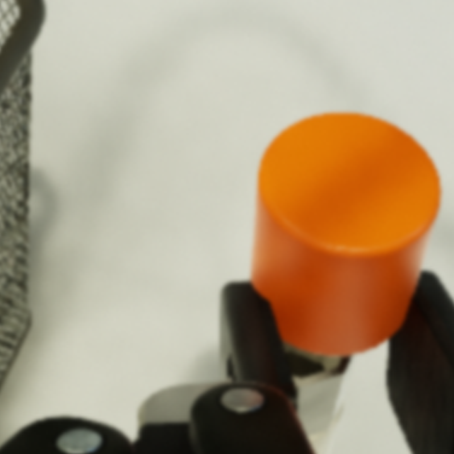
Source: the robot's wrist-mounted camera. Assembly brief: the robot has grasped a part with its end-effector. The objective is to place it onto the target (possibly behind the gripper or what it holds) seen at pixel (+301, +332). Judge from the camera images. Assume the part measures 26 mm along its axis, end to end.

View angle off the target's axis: 31°
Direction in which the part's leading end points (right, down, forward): [0.03, 0.49, 0.87]
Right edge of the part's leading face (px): (410, 303)
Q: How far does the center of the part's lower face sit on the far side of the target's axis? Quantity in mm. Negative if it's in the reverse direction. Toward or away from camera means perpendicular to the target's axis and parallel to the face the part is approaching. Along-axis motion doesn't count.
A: 1
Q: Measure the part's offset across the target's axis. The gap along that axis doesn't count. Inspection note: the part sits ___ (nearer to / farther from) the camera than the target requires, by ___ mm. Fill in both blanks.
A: Farther from, 1 mm
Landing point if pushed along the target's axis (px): (322, 330)
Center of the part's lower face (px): (330, 288)
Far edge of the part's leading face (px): (341, 225)
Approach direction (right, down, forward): [0.03, 0.48, 0.88]
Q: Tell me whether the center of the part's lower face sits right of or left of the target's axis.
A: Right
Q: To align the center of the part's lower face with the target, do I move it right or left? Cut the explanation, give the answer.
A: Left
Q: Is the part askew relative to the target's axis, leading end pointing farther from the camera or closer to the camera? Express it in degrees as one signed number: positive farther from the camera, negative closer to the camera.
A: -1
